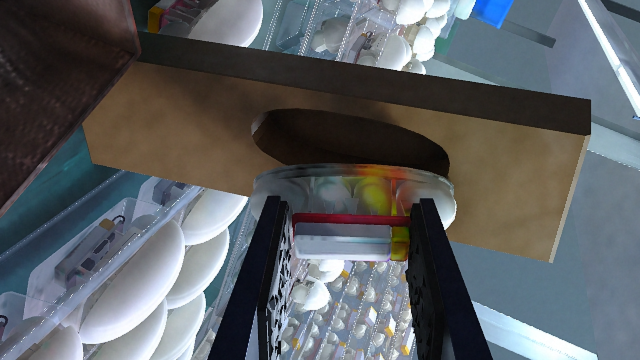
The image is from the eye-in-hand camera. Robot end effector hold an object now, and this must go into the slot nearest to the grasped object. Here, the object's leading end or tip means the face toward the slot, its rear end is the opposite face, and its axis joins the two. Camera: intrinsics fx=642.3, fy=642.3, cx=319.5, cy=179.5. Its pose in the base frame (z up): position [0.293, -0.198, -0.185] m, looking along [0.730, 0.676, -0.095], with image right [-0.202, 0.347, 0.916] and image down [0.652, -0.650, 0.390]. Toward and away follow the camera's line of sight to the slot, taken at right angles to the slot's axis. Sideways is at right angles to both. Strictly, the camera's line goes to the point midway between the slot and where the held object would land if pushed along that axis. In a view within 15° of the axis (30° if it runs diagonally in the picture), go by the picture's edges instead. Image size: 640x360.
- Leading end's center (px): (352, 188)
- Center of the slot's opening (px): (346, 148)
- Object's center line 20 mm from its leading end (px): (351, 241)
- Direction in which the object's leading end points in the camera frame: [0.06, -0.72, 0.69]
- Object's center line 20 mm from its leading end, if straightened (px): (332, 230)
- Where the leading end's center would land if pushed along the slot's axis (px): (360, 173)
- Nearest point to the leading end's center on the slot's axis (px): (338, 163)
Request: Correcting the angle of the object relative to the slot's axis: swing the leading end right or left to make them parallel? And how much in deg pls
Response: Right, 17°
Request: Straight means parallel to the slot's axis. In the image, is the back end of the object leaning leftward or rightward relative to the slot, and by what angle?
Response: Rightward, 17°
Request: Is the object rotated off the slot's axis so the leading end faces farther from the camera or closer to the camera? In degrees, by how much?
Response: Closer, 4°
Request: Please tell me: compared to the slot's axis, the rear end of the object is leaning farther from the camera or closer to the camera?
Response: Farther
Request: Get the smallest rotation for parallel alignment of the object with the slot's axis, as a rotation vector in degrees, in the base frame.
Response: [17, -2, -5]
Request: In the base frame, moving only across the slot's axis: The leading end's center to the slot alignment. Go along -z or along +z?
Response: -z
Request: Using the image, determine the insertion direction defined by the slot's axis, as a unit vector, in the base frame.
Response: [0.12, 0.99, 0.00]
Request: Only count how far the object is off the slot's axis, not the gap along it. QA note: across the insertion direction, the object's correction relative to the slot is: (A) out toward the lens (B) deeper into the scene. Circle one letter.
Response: A
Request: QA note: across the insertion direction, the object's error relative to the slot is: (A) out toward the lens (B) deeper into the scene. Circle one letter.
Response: B
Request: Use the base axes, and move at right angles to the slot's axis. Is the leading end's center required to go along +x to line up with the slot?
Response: No
